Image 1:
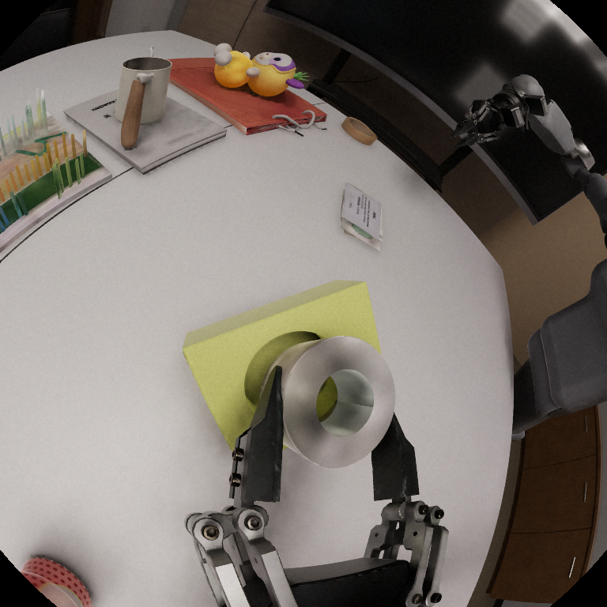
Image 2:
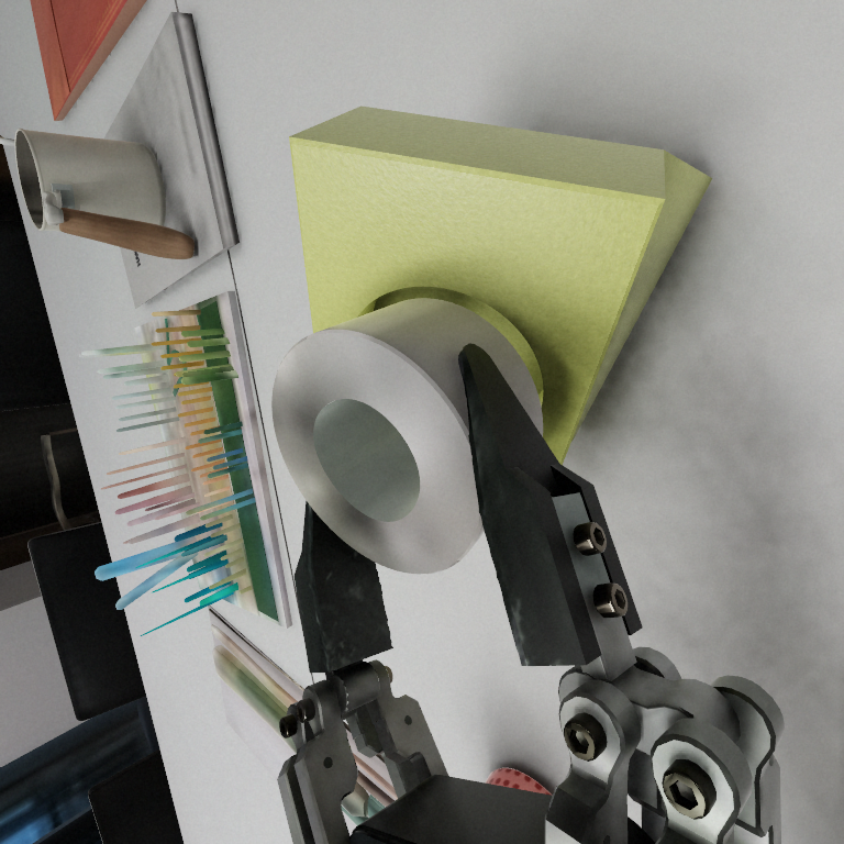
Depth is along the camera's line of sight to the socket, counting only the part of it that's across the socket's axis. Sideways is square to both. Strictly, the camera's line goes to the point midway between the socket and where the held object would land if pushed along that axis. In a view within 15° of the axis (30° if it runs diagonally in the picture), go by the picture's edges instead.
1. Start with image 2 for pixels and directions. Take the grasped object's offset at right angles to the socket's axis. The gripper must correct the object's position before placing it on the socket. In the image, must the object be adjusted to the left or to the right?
To the left
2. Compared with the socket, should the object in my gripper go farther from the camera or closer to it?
It should go farther from the camera.
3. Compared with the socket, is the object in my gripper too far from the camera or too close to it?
It's too close to the camera.
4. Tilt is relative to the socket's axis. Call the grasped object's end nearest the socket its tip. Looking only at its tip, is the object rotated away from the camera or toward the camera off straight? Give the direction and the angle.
Away from the camera, 6°
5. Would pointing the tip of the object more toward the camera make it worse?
No
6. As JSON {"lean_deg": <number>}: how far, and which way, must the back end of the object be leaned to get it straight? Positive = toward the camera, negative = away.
{"lean_deg": -6}
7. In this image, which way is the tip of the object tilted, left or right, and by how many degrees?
Right, 18 degrees
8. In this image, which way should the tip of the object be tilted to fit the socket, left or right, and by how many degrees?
Left, 18 degrees
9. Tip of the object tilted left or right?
Right
